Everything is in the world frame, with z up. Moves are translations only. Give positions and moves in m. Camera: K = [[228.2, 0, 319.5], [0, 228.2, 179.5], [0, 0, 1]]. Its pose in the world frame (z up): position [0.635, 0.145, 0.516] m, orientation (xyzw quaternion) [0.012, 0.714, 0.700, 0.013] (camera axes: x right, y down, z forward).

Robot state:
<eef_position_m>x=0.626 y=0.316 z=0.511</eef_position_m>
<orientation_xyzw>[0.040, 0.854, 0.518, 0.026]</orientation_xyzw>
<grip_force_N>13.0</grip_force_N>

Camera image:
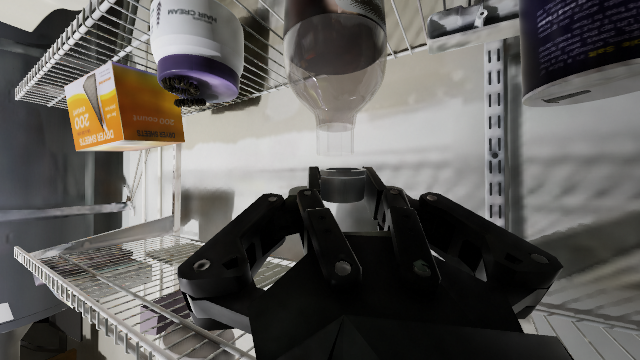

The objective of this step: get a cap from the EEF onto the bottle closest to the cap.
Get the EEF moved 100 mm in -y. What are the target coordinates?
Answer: x=0.626 y=0.216 z=0.511
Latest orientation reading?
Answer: [0.040, 0.854, 0.518, 0.026]
